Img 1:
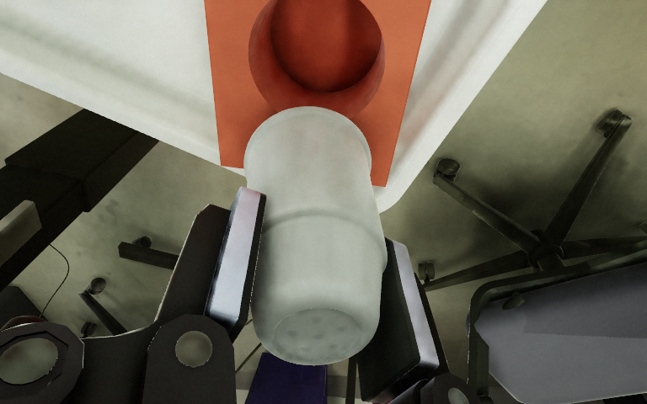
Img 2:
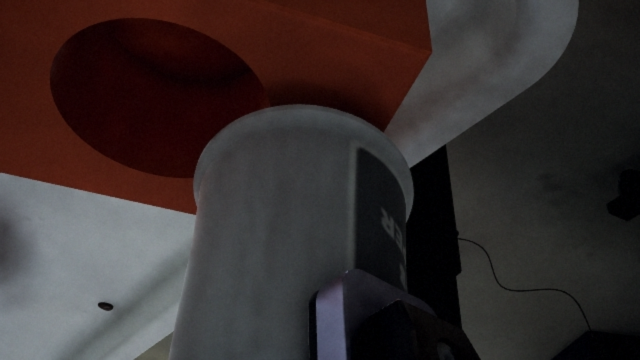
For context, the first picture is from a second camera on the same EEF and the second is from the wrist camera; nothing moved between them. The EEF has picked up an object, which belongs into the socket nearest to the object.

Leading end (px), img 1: (308, 165)
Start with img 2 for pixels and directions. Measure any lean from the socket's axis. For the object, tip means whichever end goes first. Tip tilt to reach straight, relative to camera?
8.9° toward the camera.
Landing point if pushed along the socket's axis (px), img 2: (307, 141)
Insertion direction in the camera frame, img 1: [0.09, -0.60, 0.79]
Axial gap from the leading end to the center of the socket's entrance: 14.8 mm
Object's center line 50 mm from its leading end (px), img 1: (313, 261)
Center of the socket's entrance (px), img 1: (315, 63)
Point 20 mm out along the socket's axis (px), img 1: (308, 82)
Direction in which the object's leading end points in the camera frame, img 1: [-0.06, -0.58, 0.81]
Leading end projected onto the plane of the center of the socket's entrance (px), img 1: (312, 146)
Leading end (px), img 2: (303, 192)
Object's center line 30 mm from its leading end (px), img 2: (294, 305)
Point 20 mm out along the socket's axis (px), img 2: (142, 178)
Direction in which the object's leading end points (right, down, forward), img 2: [0.03, -0.66, 0.75]
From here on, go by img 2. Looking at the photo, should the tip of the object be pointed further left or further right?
It should be pointed further left.
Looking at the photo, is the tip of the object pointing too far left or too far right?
It's pointing too far right.
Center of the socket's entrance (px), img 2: (163, 109)
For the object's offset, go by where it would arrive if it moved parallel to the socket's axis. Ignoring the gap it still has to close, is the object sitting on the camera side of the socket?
No
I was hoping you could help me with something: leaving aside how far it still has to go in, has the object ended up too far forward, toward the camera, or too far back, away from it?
back
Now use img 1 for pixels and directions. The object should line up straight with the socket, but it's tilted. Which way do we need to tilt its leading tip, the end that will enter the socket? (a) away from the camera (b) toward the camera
b
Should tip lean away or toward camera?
toward
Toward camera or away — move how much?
32.2 mm toward the camera.
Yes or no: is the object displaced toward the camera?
No
